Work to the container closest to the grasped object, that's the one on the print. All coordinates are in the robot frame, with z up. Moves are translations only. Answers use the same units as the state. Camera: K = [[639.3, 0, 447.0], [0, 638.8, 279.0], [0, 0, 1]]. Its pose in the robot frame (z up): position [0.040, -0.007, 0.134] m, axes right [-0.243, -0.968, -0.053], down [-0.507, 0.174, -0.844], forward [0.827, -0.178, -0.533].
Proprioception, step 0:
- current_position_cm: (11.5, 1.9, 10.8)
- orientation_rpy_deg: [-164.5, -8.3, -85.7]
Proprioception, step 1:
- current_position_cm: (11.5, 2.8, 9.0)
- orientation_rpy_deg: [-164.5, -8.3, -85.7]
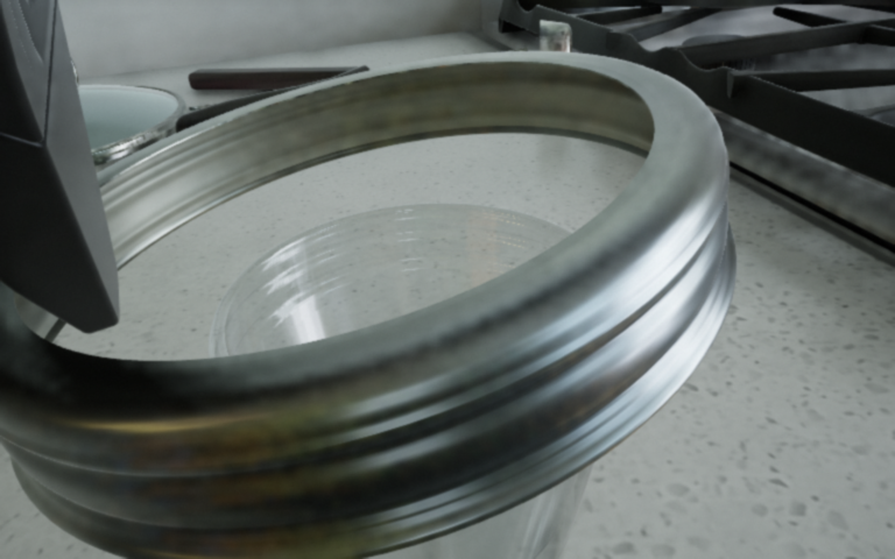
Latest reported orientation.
[-164.5, -8.3, -85.7]

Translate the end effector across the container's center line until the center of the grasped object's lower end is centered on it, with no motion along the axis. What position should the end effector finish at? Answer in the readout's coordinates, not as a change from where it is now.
(14.8, 1.6, 9.0)
